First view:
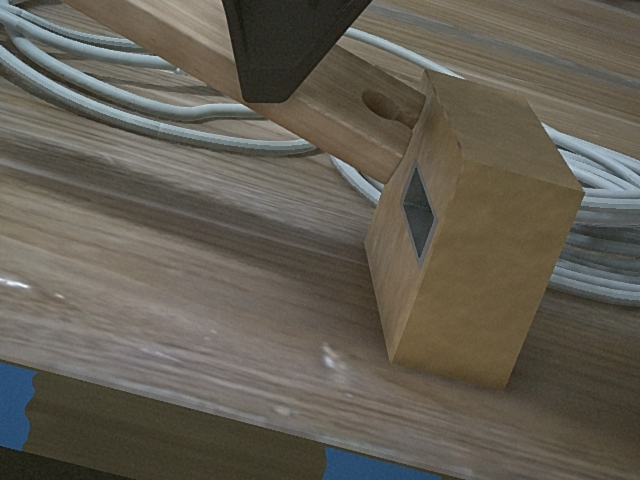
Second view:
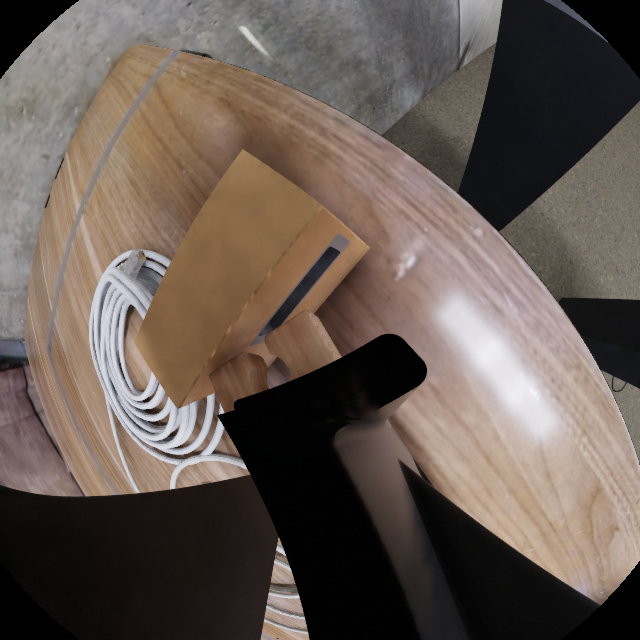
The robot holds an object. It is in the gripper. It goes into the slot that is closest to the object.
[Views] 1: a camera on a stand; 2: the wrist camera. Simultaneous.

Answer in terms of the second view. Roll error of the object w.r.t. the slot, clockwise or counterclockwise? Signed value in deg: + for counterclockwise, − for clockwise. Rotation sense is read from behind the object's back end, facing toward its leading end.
-14
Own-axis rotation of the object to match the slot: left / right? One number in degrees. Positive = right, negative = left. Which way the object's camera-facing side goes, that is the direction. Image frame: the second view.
-14
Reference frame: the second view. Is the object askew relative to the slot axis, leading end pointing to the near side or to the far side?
far side
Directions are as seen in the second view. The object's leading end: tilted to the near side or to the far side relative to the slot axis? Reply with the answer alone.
far side
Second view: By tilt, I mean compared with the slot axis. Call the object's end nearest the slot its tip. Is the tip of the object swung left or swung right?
It's swung right.
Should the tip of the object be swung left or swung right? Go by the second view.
It should be swung left.
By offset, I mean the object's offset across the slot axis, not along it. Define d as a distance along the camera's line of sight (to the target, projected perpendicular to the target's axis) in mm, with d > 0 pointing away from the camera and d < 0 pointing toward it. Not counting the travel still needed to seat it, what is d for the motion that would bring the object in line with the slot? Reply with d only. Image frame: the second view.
6.5
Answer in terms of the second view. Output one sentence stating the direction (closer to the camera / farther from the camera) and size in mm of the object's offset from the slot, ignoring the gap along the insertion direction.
The object is 6.5 mm closer to the camera.
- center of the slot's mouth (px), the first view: (417, 210)
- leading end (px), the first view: (407, 140)
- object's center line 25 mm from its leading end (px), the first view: (332, 96)
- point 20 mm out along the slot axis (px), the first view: (350, 192)
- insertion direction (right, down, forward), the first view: [0.95, 0.25, 0.17]
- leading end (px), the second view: (261, 345)
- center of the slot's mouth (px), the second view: (299, 293)
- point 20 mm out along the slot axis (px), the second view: (340, 334)
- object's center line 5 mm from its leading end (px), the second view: (268, 359)
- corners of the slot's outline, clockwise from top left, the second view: (329, 245), (341, 251), (275, 332), (257, 336)
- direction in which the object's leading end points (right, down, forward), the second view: [-0.48, -0.81, 0.32]
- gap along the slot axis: 5.8 mm
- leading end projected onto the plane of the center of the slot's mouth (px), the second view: (249, 332)
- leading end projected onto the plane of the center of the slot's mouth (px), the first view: (426, 145)
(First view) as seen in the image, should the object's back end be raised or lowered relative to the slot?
it should be lowered.
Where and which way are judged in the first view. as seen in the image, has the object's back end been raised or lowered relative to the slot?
it's been raised.
